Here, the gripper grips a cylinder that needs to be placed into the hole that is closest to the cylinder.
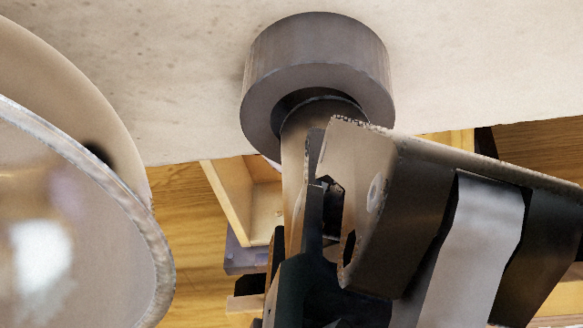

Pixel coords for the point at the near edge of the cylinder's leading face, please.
[324, 94]

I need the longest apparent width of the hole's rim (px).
95 px

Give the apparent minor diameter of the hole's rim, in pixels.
66 px

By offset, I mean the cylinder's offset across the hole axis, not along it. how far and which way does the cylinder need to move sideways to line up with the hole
3.0 mm left

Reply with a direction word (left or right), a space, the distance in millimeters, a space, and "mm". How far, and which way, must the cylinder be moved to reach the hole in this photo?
left 3.0 mm

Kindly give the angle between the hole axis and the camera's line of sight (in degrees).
45 degrees

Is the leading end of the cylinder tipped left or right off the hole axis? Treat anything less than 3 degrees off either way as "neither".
Left

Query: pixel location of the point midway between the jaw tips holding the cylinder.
[321, 191]

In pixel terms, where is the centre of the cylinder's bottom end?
[325, 136]

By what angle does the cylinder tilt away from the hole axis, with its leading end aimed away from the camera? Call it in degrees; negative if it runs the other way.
+18

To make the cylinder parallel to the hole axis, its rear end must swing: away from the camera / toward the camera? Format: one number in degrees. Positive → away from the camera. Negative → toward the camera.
+18

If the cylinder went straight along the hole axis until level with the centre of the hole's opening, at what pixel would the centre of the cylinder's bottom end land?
[325, 122]

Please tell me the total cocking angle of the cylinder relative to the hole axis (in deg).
18 degrees
